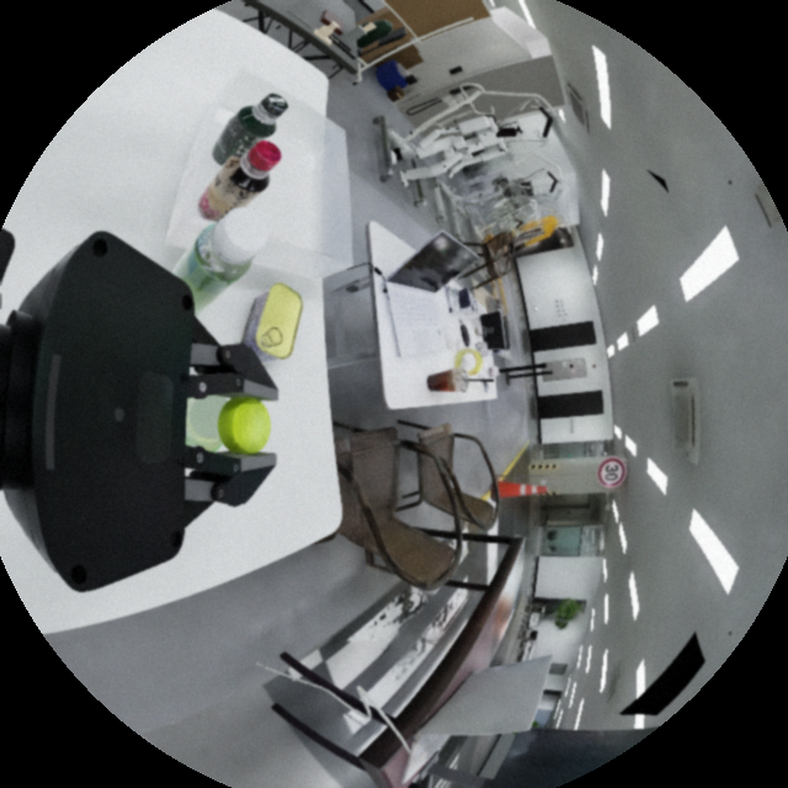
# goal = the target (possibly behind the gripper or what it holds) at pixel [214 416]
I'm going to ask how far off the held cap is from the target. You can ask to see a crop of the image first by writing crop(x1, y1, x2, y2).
crop(170, 340, 300, 470)
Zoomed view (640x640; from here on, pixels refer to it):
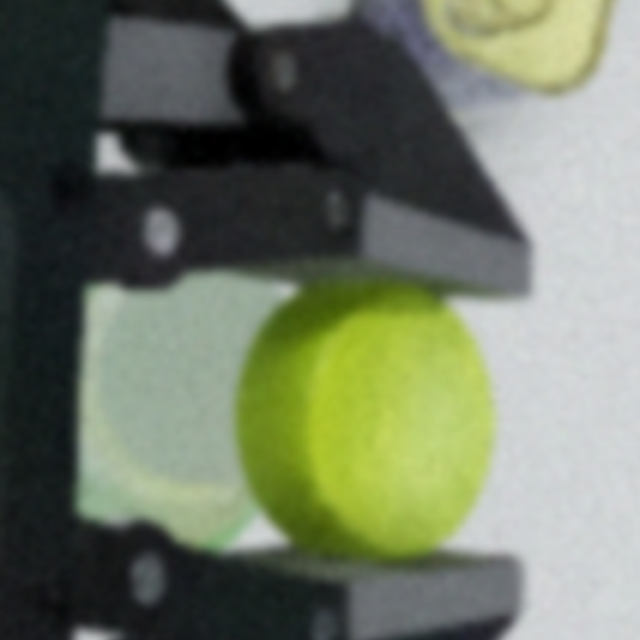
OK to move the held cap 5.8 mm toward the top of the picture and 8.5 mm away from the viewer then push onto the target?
No. That move goes the wrong way. Tilt the held cap's rear end 2 degrees toward the top of the picture and 15 degrees toward the viewer, pivoting on its leading end. Shift the held cap 5.8 mm toward the top of the picture and 8.5 mm toward the viewer. Then push it straight on.
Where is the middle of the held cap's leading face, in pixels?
(340, 419)
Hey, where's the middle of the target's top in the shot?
(220, 374)
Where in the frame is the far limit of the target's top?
(317, 370)
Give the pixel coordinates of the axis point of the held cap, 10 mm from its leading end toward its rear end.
(399, 421)
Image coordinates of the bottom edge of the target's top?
(229, 487)
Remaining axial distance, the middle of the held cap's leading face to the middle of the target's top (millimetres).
15.2 mm
